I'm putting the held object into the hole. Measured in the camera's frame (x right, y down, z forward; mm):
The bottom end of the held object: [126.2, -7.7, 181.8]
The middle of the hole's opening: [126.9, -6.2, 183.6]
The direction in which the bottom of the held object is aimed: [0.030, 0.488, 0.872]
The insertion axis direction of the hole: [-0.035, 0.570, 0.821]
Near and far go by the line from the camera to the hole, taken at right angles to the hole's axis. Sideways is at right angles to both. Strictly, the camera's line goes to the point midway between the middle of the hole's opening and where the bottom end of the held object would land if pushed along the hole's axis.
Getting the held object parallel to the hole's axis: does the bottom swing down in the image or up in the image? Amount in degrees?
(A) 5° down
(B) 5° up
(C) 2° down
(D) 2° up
C
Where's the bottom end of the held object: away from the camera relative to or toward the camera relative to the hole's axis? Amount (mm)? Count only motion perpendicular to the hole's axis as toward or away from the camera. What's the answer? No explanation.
Toward, 0.5 mm
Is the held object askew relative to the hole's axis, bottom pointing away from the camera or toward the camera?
Away
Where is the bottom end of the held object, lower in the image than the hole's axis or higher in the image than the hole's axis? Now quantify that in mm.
Higher, 0.7 mm
